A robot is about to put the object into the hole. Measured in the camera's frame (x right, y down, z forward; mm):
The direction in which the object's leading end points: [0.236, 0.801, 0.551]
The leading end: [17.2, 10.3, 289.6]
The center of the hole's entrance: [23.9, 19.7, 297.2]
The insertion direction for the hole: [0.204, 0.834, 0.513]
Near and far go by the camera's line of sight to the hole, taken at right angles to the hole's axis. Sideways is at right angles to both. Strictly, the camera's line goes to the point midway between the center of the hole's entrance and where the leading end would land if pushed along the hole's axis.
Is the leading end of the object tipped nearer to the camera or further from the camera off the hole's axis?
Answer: further

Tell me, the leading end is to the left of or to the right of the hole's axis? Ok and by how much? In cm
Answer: left, 0.42 cm

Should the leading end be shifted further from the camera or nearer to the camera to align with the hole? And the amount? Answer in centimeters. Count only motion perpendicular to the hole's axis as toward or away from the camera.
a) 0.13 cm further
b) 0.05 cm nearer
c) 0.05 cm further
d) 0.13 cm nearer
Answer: a

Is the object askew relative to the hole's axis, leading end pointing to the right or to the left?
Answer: right
